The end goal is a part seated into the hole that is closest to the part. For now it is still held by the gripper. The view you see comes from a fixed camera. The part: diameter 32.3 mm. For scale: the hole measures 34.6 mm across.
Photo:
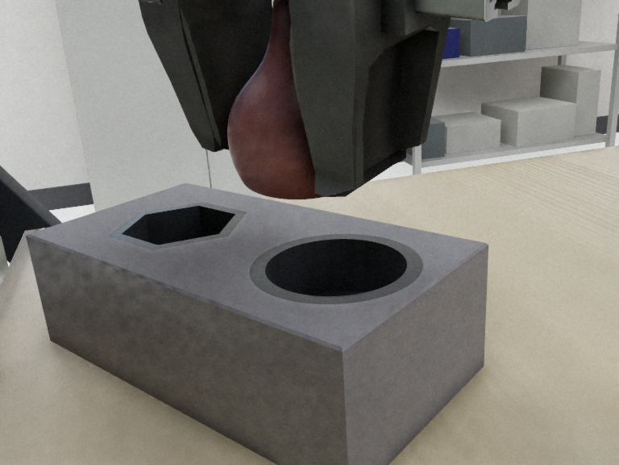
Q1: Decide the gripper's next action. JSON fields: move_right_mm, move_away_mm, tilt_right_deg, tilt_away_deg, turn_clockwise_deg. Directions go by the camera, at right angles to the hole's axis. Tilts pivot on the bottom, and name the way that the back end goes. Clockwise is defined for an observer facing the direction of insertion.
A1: {"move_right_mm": 6.7, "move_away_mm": 0.1, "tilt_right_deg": -1, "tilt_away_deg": 9, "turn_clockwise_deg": 0}

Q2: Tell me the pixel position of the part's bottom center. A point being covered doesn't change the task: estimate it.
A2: (301, 173)

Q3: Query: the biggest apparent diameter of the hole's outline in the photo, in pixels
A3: 142 px

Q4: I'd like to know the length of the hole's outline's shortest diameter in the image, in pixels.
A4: 57 px

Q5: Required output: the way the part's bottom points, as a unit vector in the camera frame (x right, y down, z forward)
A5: [0.04, 0.87, 0.49]

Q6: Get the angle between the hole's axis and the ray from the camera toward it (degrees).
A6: 67 degrees

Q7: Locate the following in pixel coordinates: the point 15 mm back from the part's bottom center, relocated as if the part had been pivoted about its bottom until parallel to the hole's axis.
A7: (297, 108)

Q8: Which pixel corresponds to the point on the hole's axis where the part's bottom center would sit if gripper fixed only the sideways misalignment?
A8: (330, 171)

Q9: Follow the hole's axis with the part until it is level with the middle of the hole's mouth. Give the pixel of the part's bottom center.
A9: (308, 266)
